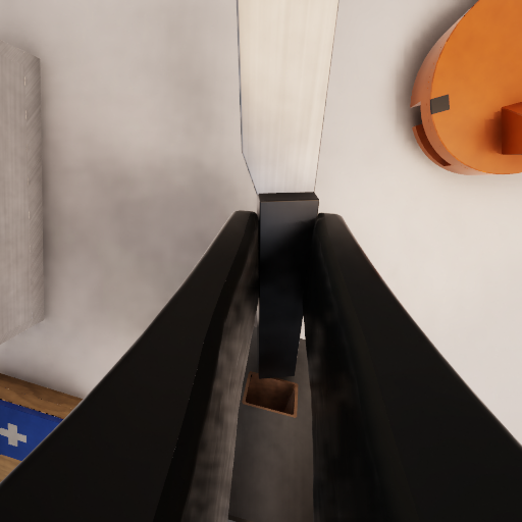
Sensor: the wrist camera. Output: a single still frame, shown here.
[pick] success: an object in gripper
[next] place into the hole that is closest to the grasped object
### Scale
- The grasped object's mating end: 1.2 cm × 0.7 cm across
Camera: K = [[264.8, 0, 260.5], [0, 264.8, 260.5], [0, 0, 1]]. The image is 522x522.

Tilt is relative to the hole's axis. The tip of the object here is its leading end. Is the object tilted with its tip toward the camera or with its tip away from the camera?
It's tilted 5.9° with its tip away from the camera.

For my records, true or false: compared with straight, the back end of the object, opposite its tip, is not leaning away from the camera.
True

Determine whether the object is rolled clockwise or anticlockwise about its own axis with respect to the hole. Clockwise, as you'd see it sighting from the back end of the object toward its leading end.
Anticlockwise

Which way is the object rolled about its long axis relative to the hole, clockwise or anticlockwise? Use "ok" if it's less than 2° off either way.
Anticlockwise

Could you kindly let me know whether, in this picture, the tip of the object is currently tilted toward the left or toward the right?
The tip is tilted toward the right.

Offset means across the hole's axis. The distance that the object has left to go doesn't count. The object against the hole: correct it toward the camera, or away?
toward the camera

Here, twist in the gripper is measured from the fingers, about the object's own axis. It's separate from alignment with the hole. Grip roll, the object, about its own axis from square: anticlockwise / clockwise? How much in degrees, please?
10.0° anticlockwise

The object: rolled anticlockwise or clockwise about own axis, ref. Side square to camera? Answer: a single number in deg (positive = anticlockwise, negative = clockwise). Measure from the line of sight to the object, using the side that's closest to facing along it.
11.3

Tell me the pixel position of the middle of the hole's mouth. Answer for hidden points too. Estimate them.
(271, 393)

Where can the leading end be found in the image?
(275, 368)

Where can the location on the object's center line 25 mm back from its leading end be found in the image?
(278, 317)

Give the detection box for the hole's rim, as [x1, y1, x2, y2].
[245, 373, 295, 415]

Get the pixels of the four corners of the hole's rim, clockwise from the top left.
(251, 373), (295, 384), (293, 415), (245, 402)

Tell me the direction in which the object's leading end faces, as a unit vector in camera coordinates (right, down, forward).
[-0.01, 0.81, 0.58]

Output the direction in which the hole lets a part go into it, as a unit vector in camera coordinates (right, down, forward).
[-0.18, 0.83, 0.53]

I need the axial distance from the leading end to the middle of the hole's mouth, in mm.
1.7

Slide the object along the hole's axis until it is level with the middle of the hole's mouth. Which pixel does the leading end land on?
(274, 371)
